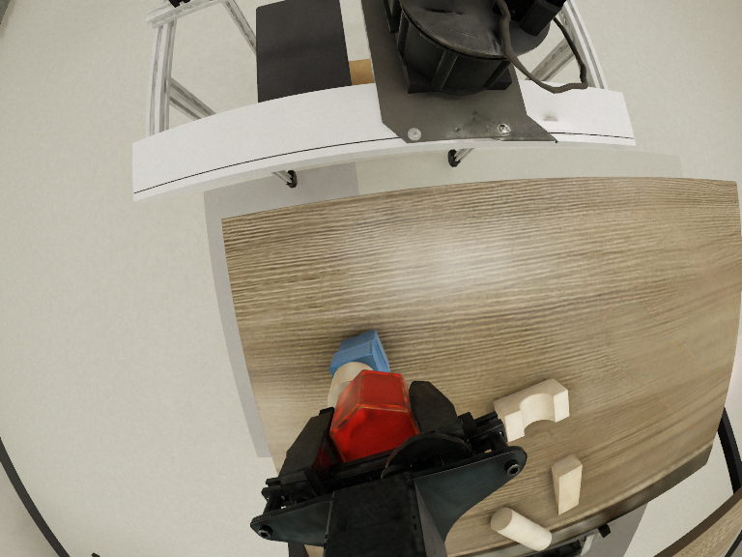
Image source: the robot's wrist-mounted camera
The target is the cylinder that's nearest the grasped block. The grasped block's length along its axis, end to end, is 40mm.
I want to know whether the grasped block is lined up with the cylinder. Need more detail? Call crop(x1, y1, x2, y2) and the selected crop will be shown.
crop(300, 330, 460, 490)
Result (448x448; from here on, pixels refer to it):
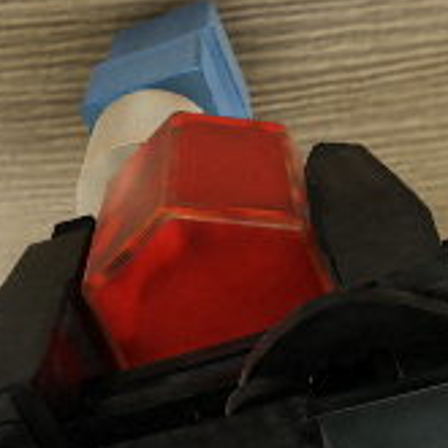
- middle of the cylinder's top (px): [147, 207]
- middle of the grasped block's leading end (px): [211, 196]
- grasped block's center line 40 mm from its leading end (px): [213, 310]
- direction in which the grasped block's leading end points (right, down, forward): [0.01, -0.11, 0.99]
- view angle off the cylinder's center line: 27.6 deg
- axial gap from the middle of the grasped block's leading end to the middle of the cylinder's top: 1 mm
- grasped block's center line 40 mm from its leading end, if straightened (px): [214, 308]
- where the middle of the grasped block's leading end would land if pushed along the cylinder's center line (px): [211, 195]

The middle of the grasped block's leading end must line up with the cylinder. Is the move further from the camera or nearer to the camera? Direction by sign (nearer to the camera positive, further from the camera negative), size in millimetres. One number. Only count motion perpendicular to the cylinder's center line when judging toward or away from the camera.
-3

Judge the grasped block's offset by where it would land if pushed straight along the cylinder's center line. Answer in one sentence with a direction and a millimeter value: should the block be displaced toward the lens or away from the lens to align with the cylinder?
It should be displaced 3 mm away from the lens.
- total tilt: 0.5 deg
